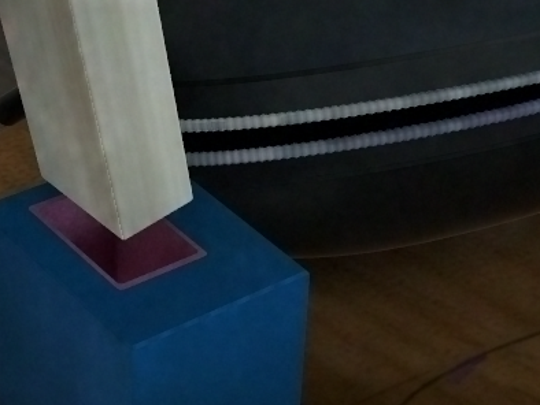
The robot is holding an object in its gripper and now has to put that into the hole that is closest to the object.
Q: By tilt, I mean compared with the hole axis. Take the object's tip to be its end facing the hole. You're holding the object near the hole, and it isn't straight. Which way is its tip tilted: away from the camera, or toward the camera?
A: away
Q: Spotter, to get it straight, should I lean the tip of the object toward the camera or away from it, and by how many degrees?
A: Toward the camera, 4°
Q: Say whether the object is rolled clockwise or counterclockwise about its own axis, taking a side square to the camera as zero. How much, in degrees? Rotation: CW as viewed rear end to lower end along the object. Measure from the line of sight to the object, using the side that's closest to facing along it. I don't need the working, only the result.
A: 28° counterclockwise
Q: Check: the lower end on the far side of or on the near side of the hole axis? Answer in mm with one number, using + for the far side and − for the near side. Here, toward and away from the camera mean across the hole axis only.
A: 0
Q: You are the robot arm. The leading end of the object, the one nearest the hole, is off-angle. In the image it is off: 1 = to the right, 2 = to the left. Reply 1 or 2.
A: 1
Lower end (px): (116, 188)
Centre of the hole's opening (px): (116, 230)
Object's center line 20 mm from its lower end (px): (95, 92)
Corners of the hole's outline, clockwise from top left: (35, 209), (113, 180), (199, 252), (119, 284)
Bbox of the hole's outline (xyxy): [35, 180, 199, 284]
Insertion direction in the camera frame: [-0.06, 0.78, 0.62]
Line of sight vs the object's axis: 52°
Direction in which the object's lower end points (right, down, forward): [0.09, 0.72, 0.69]
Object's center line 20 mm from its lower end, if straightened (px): (115, 85)
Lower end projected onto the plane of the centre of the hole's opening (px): (117, 230)
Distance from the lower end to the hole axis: 0 mm
